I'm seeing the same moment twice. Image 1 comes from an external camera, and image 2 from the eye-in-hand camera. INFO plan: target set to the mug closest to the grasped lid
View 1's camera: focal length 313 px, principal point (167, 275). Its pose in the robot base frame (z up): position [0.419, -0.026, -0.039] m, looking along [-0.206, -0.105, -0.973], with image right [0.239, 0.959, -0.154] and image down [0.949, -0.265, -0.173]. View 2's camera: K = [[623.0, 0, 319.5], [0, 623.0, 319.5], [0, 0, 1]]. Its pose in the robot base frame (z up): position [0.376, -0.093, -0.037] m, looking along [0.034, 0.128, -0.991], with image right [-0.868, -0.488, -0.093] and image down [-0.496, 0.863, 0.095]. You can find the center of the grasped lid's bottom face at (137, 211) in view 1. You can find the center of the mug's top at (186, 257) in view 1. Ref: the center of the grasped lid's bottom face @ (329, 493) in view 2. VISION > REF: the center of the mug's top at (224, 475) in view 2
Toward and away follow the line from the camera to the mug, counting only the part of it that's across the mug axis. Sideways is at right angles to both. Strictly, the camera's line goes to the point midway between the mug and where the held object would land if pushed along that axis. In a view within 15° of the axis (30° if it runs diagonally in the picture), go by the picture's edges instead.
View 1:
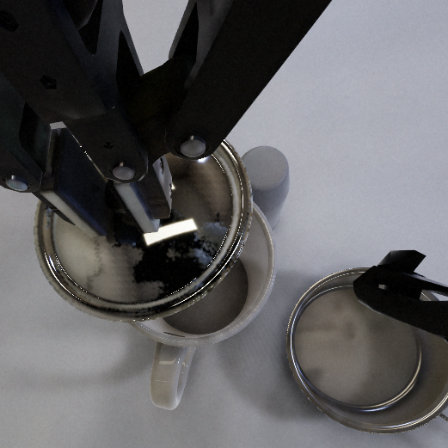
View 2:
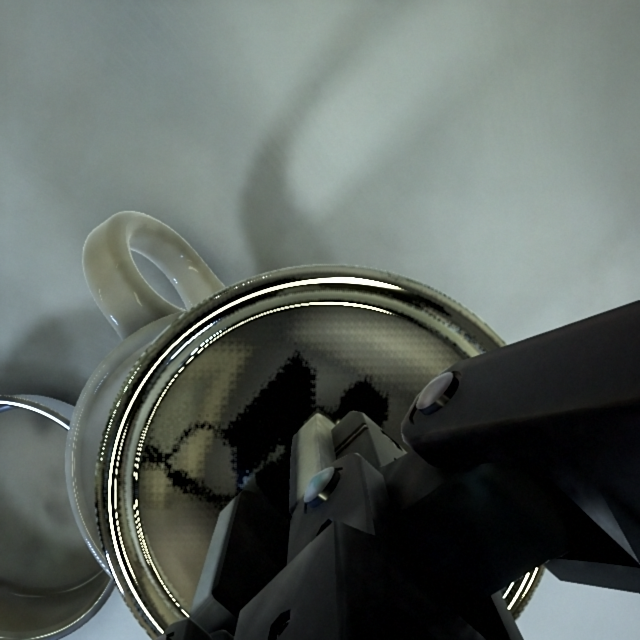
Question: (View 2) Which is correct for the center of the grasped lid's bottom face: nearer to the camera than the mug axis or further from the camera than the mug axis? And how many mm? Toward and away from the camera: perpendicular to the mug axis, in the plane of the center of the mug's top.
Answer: Nearer, 13 mm
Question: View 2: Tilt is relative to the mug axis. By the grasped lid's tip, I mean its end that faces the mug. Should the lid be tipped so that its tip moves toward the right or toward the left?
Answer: Its tip should move toward the right.
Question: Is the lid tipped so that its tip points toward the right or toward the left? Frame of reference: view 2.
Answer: Its tip points toward the left.
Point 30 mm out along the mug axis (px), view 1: (178, 238)
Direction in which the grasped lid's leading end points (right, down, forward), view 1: [0.22, 0.25, 0.94]
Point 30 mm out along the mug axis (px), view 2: (186, 528)
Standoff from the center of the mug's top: 15 mm
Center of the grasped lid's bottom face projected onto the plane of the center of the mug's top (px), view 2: (334, 470)
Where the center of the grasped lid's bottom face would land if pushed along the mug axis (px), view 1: (145, 222)
